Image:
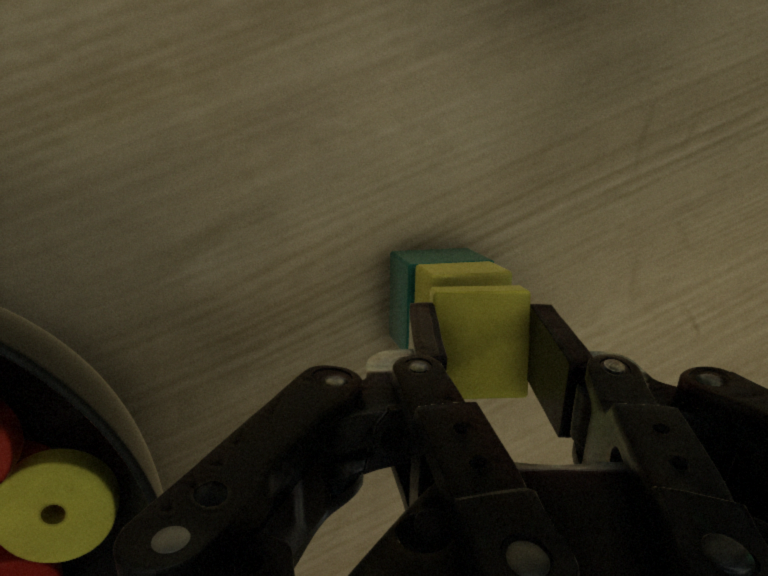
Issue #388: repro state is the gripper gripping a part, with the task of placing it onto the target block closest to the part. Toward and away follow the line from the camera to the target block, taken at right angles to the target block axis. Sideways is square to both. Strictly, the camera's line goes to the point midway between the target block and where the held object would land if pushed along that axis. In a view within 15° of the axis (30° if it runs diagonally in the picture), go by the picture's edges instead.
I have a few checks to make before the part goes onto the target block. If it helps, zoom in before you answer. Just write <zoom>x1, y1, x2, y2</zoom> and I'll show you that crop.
<zoom>370, 260, 550, 440</zoom>
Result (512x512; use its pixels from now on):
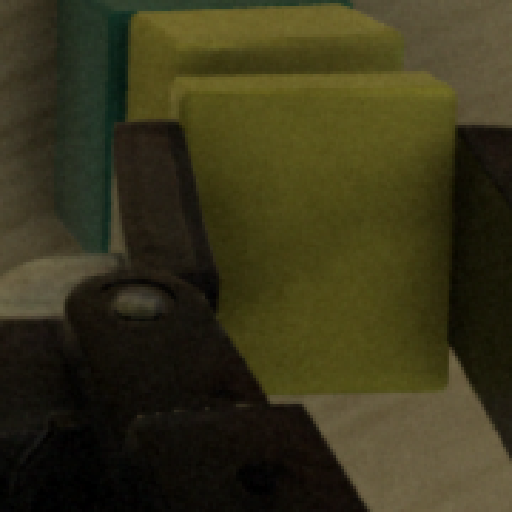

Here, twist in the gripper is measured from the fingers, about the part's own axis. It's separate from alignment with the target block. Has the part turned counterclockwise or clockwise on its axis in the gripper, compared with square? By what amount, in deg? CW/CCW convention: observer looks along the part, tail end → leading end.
counterclockwise, 1°
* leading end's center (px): (298, 219)
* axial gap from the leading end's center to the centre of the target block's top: 9 mm
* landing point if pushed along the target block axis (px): (265, 192)
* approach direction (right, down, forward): [-0.26, -0.26, 0.93]

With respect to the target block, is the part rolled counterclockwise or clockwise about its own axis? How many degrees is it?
counterclockwise, 1°

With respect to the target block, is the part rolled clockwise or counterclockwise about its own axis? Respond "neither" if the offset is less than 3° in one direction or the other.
neither

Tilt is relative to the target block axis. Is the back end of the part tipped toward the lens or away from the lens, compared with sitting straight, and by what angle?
Toward the lens, 14°

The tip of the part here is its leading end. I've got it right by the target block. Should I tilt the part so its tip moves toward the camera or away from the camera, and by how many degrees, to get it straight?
Tip toward the camera, 14°

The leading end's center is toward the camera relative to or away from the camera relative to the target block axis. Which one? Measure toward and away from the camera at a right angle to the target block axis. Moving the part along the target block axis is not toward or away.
toward

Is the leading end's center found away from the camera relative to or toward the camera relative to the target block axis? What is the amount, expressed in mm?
toward, 1 mm
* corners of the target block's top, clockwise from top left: (174, 43), (410, 32), (389, 299), (163, 321)
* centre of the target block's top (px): (286, 177)
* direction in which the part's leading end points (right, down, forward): [-0.03, -0.16, 0.99]
